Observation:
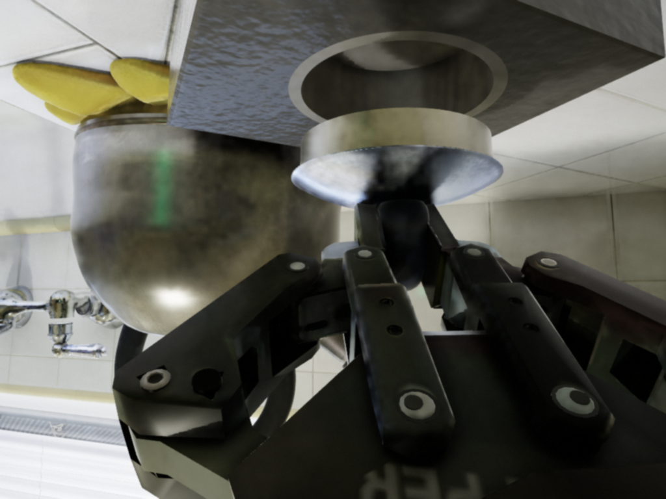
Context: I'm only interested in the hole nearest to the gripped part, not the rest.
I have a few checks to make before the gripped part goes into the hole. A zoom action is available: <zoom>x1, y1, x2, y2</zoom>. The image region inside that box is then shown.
<zoom>220, 0, 590, 370</zoom>
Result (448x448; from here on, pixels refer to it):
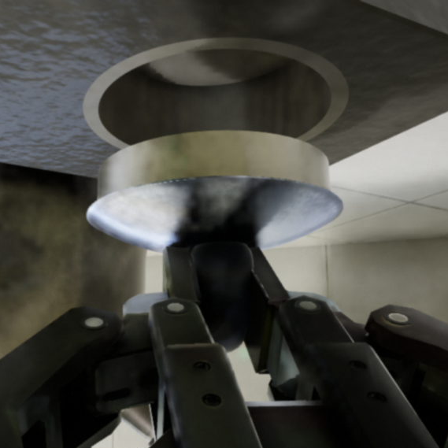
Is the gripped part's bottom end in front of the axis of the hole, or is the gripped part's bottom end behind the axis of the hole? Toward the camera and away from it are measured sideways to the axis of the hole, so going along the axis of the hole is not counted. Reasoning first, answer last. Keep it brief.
Leading end at (210, 177), hole at (211, 114)
Gap along the axis ≈ 27.1 mm
Pushed straight in, it lands at (209, 92)
Its miss has a component of 21.7 px toward the viewer
Scale that way ≈ 1.49 px/mm
Offset = 21.7 / 1.49 = 14.6 mm
So: In front
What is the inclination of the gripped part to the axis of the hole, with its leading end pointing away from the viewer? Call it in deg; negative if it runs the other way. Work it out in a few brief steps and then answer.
If it were straight, the gripped part would be seen about 70° from end-on
It's seen about 71° from end-on
Its back end leans 71 - 70 = 1° away from the viewer, so its leading end points toward the viewer
So: -1
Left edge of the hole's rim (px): (100, 120)
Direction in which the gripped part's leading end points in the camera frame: [0.00, -0.99, 0.11]
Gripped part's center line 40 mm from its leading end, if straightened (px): (210, 308)
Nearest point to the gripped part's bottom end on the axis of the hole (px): (212, 192)
